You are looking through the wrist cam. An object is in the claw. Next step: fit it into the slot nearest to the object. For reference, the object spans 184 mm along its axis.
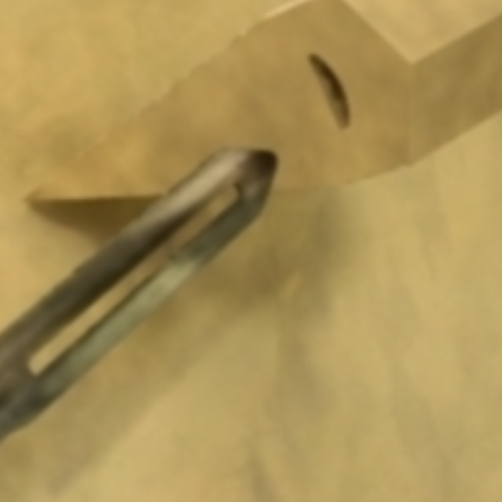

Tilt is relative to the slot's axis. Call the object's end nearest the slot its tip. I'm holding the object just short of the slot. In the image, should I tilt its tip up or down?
Down
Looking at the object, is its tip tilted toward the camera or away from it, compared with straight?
away
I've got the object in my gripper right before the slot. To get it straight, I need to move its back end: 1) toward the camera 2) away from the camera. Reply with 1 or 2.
2
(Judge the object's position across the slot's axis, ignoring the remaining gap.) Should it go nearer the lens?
Yes
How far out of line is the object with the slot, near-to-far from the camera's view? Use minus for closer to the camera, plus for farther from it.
+7.3 mm
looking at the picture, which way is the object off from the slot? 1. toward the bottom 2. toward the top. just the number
1
